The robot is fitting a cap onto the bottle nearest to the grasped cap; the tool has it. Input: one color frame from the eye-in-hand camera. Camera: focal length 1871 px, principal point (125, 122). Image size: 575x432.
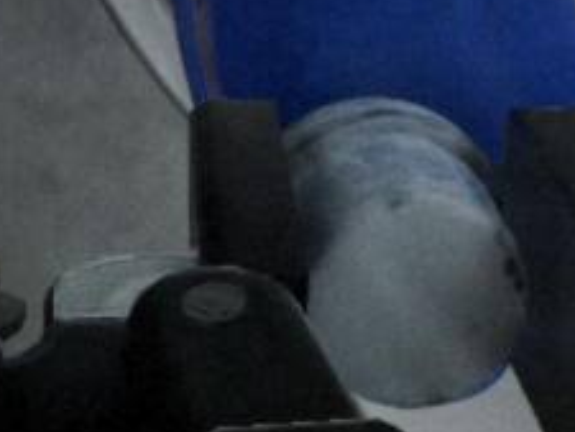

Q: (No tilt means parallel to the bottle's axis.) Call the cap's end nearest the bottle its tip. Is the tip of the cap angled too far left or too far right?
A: Too far left
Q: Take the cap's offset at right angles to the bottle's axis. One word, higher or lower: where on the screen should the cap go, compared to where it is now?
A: higher
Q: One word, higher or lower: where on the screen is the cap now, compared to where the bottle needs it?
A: lower
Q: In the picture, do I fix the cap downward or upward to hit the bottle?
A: Fix it upward in the picture.
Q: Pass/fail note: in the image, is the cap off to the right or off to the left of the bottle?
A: Off to the left
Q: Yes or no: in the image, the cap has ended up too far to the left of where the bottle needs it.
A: Yes
